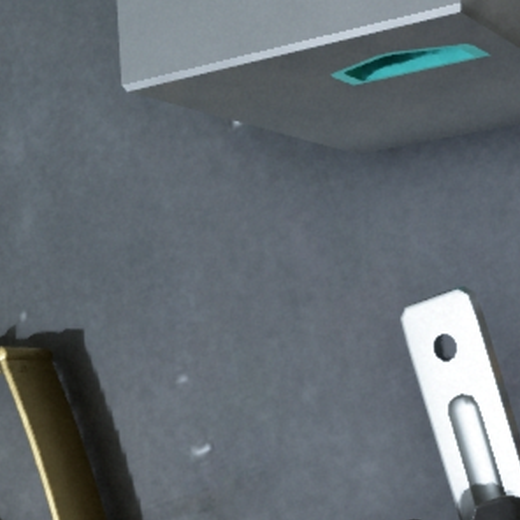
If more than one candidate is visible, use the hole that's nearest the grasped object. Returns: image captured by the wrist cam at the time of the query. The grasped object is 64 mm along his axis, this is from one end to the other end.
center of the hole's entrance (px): (402, 62)
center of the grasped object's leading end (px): (433, 296)
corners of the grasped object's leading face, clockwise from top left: (395, 309), (465, 283), (473, 282), (403, 307)
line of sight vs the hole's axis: 74°
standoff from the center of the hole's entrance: 19.9 mm
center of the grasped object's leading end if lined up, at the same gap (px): (424, 298)
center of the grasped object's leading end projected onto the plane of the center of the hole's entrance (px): (411, 55)
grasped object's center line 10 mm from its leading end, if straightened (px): (445, 422)
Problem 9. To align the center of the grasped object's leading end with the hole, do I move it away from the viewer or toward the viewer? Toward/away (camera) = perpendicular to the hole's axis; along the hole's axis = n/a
away
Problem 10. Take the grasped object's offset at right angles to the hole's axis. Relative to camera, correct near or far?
Far
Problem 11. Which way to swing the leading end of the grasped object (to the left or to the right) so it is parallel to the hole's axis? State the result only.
right
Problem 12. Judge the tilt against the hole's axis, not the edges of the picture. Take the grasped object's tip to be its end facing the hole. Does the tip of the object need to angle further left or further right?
Further right
